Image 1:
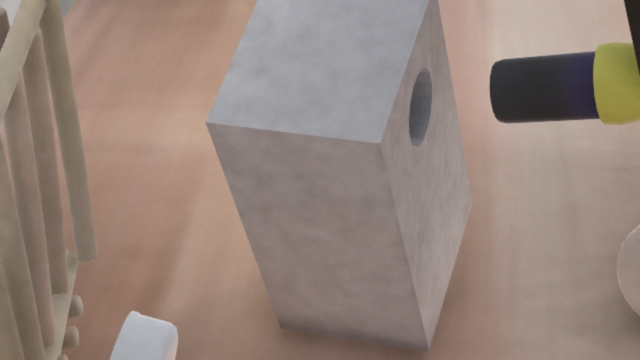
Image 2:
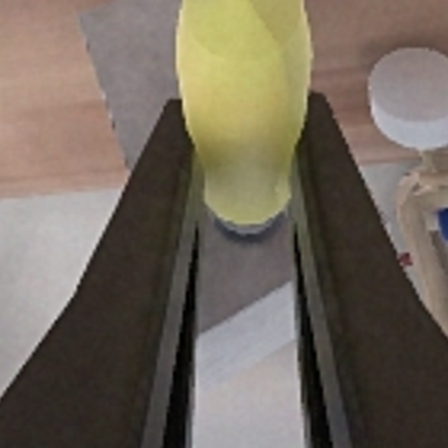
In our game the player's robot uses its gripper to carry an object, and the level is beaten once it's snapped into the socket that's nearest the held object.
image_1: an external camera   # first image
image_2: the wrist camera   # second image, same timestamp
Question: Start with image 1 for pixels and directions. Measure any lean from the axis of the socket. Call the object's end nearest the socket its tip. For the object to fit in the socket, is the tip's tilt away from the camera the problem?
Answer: Yes

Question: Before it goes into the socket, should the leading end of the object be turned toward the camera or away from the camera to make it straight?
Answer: toward

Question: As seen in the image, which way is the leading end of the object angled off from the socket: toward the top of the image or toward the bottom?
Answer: bottom

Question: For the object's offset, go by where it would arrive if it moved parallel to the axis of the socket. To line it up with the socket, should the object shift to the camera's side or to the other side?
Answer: the other side
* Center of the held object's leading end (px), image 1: (499, 91)
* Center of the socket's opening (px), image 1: (420, 107)
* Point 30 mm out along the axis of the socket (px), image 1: (554, 123)
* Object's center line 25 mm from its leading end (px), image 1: (613, 83)
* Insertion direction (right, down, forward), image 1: [-0.94, -0.12, 0.31]
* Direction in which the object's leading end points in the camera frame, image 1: [-0.91, 0.05, 0.41]
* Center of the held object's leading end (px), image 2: (246, 193)
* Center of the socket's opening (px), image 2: (247, 197)
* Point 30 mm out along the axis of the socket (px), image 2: (241, 129)
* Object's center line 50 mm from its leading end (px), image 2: (239, 114)
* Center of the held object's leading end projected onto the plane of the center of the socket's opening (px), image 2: (250, 229)
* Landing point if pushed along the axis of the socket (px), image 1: (420, 83)
